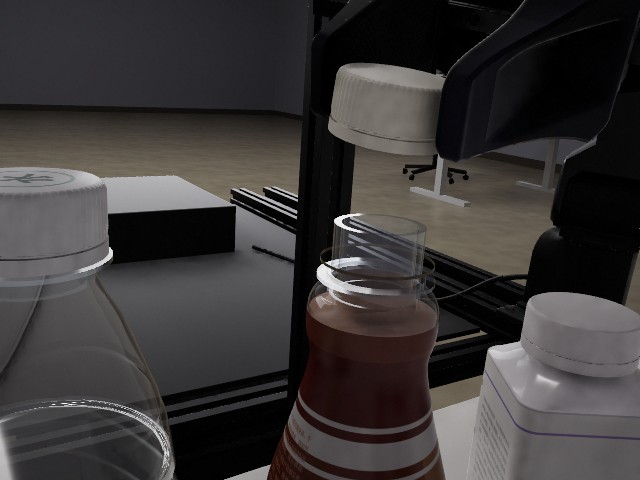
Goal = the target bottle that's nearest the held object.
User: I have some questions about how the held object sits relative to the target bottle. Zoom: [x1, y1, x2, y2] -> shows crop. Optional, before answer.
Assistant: [250, 30, 500, 280]
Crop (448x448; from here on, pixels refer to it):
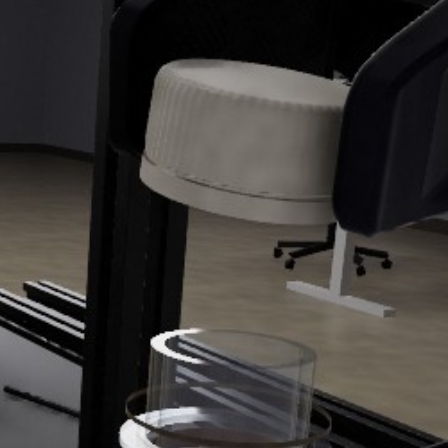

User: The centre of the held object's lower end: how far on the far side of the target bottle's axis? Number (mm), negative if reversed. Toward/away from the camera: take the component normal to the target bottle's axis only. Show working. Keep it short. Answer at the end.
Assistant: Bottom at (246, 190), target bottle at (233, 347)
Gap along the axis ≈ 23.9 mm
Pushed straight on, it lands at (232, 347)
Its miss has a component of 0.2 px closer to the camera
Scale that way ≈ 1.5 px/mm
Offset = 0.2 / 1.5 = 0.1 mm
Final answer: -0.1

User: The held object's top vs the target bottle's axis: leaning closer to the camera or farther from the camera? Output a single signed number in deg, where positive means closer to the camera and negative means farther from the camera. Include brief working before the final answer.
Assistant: If it were straight, the held object would be seen about 85° from end-on
It's seen about 76° from end-on
Its top leans 85 - 76 = 9° closer to the camera, so its bottom points farther from the camera
Final answer: +9

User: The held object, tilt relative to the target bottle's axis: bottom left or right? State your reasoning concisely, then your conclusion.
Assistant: Bottom at (246, 190)
10 mm back along its center line: (259, 122)
If it were straight, that would be at (252, 120)
The difference has a component of 6.9 px right
At about 6.98 px/mm, that's 6.9 / 6.98 = 1.0 mm
Its top leans asin(1.0 / 10) = 6° that way, so its bottom points left
Final answer: Left

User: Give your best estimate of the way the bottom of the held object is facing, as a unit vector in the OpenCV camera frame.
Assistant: [-0.14, 0.90, 0.41]

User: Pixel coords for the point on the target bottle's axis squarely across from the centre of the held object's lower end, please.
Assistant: (247, 190)
